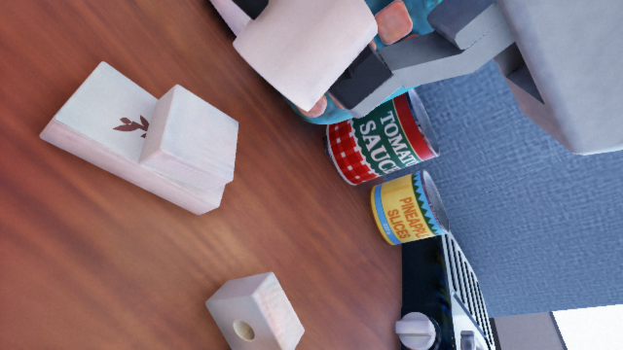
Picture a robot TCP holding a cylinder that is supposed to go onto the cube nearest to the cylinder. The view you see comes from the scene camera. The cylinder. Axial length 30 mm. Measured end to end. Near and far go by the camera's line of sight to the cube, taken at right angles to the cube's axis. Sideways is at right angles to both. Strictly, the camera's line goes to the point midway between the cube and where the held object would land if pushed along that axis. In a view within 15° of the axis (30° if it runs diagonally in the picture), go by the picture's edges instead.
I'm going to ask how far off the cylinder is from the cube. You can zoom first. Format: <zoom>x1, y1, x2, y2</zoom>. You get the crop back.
<zoom>70, 0, 390, 320</zoom>
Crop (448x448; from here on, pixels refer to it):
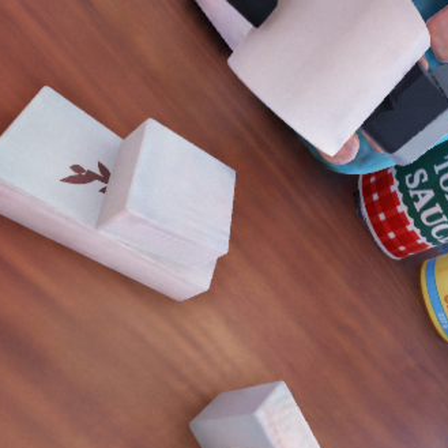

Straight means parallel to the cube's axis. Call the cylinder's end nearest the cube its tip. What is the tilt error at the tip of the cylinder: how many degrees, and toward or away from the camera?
23° toward the camera

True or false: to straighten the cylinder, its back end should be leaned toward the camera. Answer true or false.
true

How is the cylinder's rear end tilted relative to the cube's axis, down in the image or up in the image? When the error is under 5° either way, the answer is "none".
up

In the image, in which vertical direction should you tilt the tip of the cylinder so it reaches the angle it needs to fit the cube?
Up

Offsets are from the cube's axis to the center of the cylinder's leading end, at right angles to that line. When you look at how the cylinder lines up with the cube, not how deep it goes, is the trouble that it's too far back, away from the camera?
No

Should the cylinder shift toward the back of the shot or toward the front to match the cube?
Toward the back

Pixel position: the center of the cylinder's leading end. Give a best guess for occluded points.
[282, 110]

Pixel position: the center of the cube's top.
[190, 186]

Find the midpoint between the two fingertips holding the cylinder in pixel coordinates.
[306, 77]

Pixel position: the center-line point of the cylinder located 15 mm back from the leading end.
[329, 54]

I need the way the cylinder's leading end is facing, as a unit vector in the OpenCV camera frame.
[-0.67, 0.70, 0.24]

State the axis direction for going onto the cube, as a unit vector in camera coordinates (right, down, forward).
[-0.79, 0.33, 0.51]

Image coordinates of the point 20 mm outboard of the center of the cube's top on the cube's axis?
[239, 154]

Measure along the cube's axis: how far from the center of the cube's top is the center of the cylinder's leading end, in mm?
38 mm

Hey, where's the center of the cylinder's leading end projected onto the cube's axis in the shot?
[294, 118]

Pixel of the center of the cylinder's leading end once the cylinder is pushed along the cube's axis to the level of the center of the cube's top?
[178, 182]
